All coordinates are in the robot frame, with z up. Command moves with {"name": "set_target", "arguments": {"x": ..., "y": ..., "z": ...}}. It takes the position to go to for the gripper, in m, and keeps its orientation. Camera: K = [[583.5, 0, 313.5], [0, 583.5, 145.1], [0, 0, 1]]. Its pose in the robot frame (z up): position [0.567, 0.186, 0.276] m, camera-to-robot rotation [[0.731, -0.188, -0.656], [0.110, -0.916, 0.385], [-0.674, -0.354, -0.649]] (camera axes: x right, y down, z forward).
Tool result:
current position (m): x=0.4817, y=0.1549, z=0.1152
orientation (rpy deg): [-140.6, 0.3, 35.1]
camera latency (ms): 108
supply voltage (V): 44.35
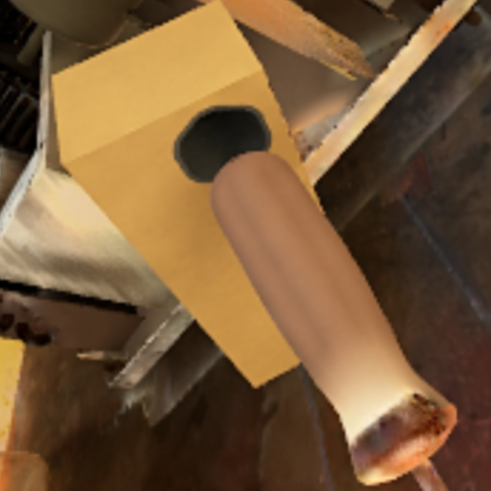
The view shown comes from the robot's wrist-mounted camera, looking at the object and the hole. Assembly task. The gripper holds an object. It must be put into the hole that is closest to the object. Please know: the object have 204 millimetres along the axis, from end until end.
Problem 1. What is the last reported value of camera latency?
108 ms

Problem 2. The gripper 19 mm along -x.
{"name": "set_target", "arguments": {"x": 0.4627, "y": 0.1549, "z": 0.1152}}
